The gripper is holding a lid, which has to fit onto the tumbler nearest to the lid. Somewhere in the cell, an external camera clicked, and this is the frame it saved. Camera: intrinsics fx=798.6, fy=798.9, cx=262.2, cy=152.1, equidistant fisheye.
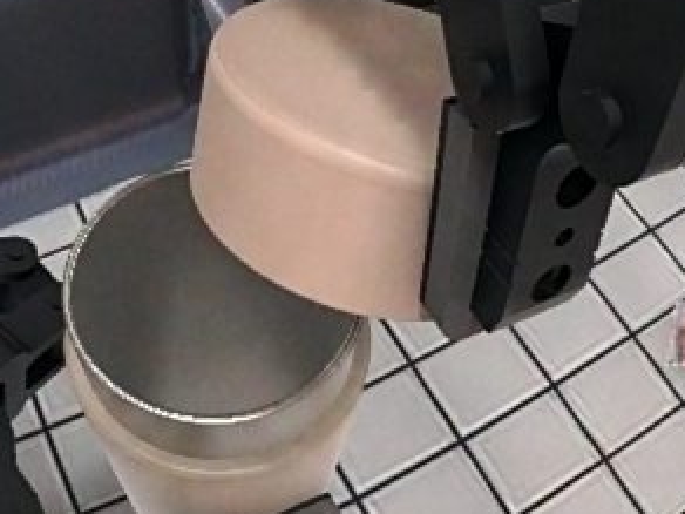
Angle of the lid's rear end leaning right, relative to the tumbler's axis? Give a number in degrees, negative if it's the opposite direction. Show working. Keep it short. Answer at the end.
Lower end at [367, 197]
20 mm back along its center line: [396, 100]
If it were straight, that would be at [382, 122]
The difference has a component of 16.1 px right
At about 6.09 px/mm, that's 16.1 / 6.09 = 2.6 mm
Its rear end leans asin(2.6 / 20) = 7° that way, so its lower end points left
=> 7

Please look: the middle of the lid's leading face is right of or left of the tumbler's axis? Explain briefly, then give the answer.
Lower end at [367, 197], tumbler at [213, 278]
Gap along the axis ≈ 12.0 mm
Pushed straight on, it lands at [360, 234]
Its miss has a component of 142.9 px right
Scale that way ≈ 5.38 px/mm
Offset = 142.9 / 5.38 = 26.6 mm
=> Right

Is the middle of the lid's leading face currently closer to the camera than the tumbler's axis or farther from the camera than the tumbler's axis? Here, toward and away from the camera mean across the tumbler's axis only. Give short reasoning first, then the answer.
Lower end at [367, 197], tumbler at [213, 278]
Gap along the axis ≈ 12.0 mm
Pushed straight on, it lands at [360, 234]
Its miss has a component of 56.4 px farther from the camera
Scale that way ≈ 4.56 px/mm
Offset = 56.4 / 4.56 = 12.4 mm
=> Farther

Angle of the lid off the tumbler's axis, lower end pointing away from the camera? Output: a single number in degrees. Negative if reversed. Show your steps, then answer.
If it were straight, the lid would be seen about 37° from end-on
It's seen about 57° from end-on
Its rear end leans 57 - 37 = 20° farther from the camera, so its lower end points closer to the camera
=> -20
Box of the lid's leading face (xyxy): [189, 106, 534, 323]
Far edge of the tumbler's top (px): [230, 158]
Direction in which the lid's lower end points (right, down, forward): [-0.18, 0.83, 0.52]
